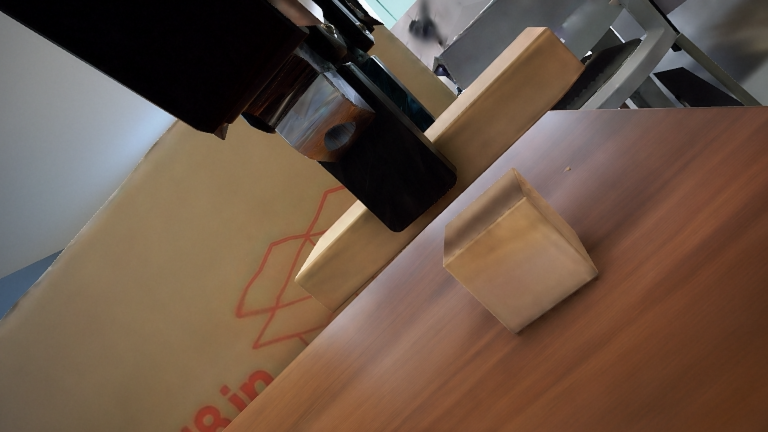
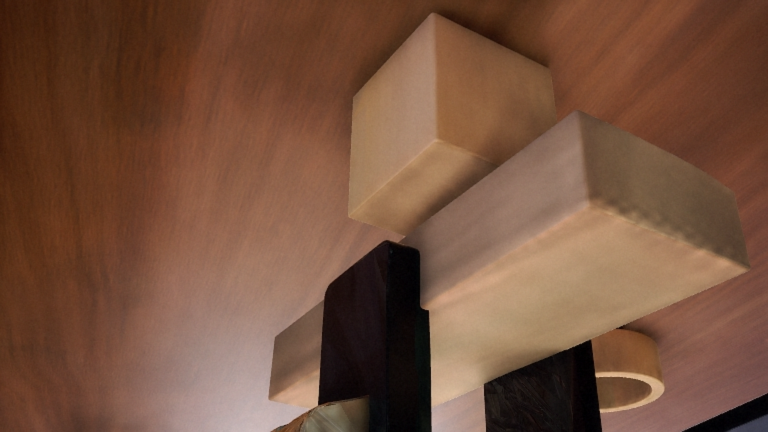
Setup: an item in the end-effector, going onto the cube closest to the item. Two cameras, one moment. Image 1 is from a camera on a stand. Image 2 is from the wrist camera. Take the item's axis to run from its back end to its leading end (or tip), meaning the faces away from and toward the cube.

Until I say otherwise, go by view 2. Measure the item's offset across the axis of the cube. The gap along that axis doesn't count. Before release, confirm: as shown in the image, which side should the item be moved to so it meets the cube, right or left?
Left
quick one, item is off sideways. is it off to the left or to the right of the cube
to the right
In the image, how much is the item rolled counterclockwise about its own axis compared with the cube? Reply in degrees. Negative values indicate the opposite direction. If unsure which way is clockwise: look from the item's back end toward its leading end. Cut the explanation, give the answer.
1
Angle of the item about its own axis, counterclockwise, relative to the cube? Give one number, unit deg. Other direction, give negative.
1
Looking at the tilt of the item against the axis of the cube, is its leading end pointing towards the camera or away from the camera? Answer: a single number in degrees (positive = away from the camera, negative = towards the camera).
-1
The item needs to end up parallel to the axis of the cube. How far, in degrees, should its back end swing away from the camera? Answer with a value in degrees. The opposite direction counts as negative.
-1
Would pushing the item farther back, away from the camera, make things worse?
Yes
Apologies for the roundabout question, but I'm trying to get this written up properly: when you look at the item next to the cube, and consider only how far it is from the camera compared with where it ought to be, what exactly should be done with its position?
Move it closer to the camera
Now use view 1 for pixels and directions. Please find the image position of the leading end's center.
(447, 191)
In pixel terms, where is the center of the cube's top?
(479, 213)
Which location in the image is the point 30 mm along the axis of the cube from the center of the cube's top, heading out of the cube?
(404, 138)
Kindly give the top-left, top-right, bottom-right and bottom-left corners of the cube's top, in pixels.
(443, 226), (513, 164), (526, 196), (440, 267)
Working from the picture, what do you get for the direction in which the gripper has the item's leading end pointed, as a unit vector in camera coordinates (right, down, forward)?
[0.73, 0.67, 0.16]
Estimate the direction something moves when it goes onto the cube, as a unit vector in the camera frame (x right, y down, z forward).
[0.72, 0.68, 0.16]
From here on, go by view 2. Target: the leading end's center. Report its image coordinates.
(459, 269)
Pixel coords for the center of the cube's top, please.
(454, 206)
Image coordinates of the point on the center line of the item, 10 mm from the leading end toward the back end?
(461, 322)
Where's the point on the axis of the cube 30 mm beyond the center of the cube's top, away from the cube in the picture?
(459, 365)
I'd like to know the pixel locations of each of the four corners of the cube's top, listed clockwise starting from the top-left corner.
(343, 218), (436, 138), (570, 193), (468, 260)
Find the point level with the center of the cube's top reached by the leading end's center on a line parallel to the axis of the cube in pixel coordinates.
(457, 213)
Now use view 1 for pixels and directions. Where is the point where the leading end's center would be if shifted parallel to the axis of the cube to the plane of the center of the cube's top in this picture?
(475, 219)
